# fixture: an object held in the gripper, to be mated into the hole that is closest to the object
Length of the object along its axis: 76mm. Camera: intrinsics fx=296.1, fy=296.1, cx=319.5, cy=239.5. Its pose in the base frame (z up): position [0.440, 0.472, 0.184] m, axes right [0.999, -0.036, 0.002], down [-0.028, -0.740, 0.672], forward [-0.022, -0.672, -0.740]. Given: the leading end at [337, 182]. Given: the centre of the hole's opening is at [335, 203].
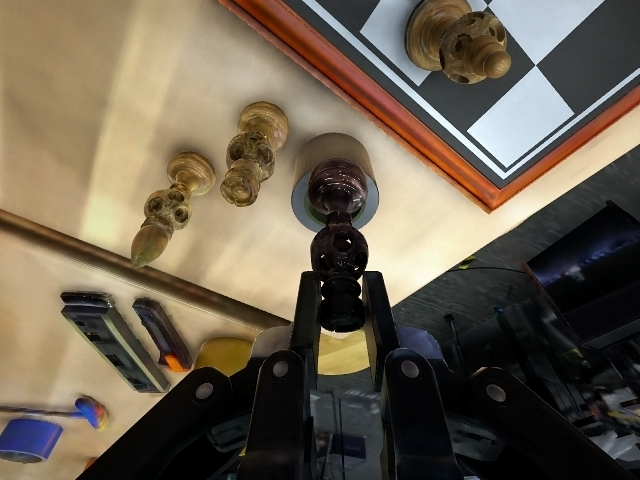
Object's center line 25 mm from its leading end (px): [338, 217]
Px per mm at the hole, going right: 1.7
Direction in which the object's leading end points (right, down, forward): [0.01, -0.78, 0.63]
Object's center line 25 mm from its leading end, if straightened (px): [339, 211]
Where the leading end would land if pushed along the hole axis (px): [336, 171]
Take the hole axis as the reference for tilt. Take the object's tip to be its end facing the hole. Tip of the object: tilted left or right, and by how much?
Right by 2°
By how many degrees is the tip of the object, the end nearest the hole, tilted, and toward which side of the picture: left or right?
2° to the right
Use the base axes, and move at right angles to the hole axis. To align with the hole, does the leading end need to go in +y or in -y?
-y
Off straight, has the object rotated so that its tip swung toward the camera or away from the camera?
Toward the camera
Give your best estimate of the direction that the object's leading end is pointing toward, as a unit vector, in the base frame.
[0.02, 0.15, -0.99]
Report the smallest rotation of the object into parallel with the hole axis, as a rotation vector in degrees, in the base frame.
[-9, 1, 0]
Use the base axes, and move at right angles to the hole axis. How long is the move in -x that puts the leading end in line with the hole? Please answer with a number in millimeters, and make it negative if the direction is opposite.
1
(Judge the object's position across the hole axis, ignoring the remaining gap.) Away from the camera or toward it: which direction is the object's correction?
Away from the camera.
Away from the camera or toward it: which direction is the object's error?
Toward the camera.
